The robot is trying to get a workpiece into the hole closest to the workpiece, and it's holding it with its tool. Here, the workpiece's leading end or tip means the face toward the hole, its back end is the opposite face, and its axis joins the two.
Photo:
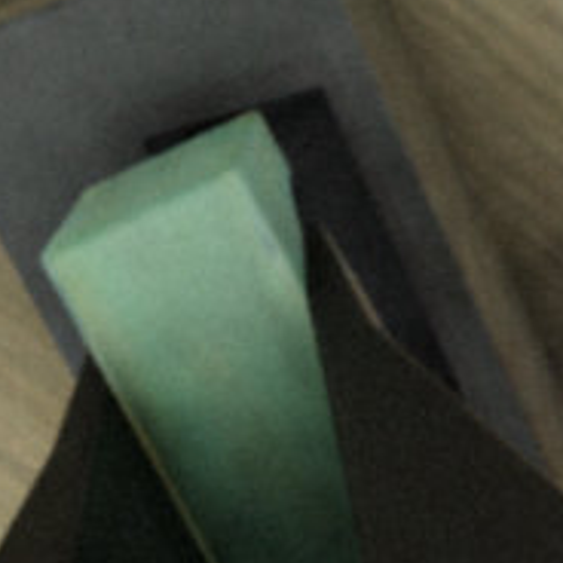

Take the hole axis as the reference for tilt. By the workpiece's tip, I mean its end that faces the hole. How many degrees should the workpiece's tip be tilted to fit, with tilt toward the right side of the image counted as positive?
3°
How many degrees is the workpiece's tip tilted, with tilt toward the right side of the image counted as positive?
-3°
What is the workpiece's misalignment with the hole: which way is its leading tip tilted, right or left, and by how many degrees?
Left, 3 degrees
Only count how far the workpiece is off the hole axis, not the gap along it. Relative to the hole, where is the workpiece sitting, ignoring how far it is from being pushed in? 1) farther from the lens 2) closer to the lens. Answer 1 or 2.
1
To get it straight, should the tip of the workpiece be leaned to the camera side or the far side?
Lean it 13° to the camera side.
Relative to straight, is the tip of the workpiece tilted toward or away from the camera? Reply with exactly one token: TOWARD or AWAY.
AWAY
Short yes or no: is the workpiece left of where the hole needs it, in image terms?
Yes
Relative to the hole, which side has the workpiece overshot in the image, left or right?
Left
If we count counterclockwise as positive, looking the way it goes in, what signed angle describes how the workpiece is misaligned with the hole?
6°
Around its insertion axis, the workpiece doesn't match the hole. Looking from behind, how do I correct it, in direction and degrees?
Clockwise by 6°
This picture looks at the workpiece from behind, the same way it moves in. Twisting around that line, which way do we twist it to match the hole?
Clockwise.
